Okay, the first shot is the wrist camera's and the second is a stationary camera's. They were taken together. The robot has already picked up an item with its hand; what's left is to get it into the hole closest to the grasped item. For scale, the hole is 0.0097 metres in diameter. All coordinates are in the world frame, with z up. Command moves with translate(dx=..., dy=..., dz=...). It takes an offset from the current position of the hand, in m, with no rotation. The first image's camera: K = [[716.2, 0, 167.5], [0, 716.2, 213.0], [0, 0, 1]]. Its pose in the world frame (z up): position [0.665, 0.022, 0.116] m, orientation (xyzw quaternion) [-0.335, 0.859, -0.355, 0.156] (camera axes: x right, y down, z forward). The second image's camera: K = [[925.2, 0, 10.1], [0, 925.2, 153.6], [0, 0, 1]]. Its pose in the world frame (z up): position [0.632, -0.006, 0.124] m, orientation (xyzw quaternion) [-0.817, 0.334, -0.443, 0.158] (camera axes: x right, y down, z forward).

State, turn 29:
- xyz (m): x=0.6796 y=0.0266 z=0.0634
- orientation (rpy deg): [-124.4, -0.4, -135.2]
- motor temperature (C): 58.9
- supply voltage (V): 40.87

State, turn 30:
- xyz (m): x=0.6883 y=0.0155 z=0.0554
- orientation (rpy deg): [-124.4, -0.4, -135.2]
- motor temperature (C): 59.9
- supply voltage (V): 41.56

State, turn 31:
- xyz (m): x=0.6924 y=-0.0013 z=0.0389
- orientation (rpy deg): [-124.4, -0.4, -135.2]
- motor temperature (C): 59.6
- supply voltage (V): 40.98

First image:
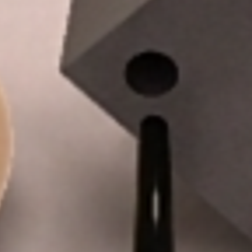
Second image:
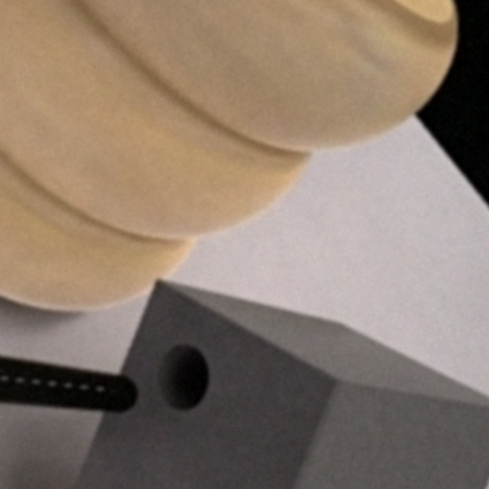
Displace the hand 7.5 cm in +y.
translate(dx=0.0000, dy=0.0750, dz=0.0000)

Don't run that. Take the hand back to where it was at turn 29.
translate(dx=-0.0128, dy=0.0279, dz=0.0245)
